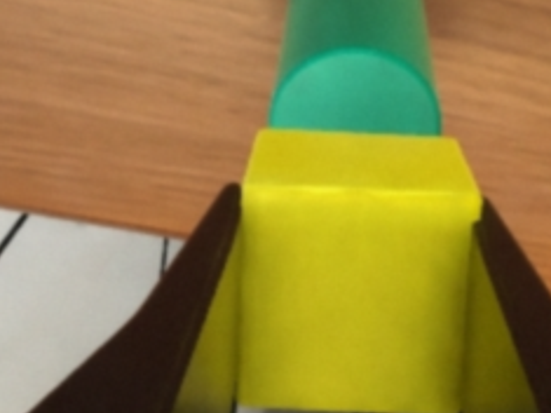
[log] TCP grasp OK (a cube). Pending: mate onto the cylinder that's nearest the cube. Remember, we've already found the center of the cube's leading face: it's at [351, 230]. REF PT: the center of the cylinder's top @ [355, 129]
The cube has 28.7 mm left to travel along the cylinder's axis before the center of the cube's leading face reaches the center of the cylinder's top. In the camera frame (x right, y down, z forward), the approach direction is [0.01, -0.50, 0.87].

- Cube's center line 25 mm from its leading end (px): [351, 295]
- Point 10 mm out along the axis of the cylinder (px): [354, 157]
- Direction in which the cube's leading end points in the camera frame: [0.00, -0.30, 0.95]
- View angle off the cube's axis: 19°
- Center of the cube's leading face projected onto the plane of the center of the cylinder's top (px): [353, 142]
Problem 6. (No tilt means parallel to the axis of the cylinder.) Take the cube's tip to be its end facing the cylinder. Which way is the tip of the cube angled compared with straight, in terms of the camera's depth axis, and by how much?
Away from the camera, 12°
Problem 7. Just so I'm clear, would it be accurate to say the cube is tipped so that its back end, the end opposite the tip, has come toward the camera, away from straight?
Yes
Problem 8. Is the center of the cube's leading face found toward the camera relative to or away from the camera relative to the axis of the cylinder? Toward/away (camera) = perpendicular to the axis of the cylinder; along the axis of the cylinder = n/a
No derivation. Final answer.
Away
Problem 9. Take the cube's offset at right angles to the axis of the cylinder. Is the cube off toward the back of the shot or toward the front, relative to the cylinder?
Toward the back
